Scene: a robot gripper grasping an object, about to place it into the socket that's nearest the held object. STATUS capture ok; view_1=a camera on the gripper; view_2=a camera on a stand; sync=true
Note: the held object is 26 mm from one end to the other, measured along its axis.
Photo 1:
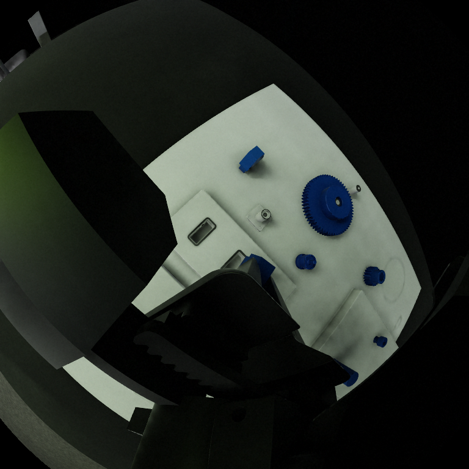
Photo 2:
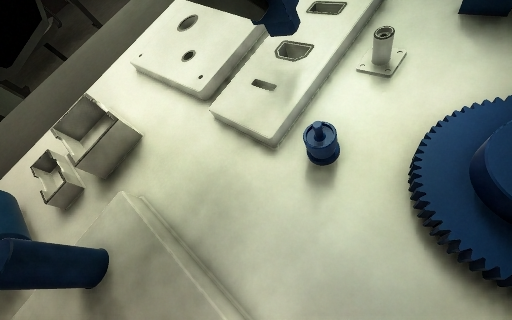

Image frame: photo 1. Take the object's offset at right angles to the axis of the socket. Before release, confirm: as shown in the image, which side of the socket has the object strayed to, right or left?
Right
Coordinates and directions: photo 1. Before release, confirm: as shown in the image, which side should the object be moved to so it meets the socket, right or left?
Left
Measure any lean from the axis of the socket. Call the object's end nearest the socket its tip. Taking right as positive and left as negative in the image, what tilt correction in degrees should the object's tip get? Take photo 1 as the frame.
6°
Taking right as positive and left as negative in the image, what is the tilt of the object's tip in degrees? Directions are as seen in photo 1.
-6°
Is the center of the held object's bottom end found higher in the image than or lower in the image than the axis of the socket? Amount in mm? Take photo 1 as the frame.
Lower, 1 mm
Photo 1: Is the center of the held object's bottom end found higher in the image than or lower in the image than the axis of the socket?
Lower
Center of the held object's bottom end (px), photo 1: (243, 268)
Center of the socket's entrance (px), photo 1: (235, 265)
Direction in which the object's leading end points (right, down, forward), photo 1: [-0.32, -0.05, 0.95]
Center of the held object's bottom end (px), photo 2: (283, 29)
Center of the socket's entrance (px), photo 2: (291, 50)
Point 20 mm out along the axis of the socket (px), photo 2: (282, 17)
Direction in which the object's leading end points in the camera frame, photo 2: [0.47, 0.32, 0.82]
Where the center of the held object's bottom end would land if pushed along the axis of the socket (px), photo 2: (290, 54)
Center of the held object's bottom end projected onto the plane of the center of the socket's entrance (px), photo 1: (238, 266)
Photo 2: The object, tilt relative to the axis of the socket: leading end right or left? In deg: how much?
Right, 8°
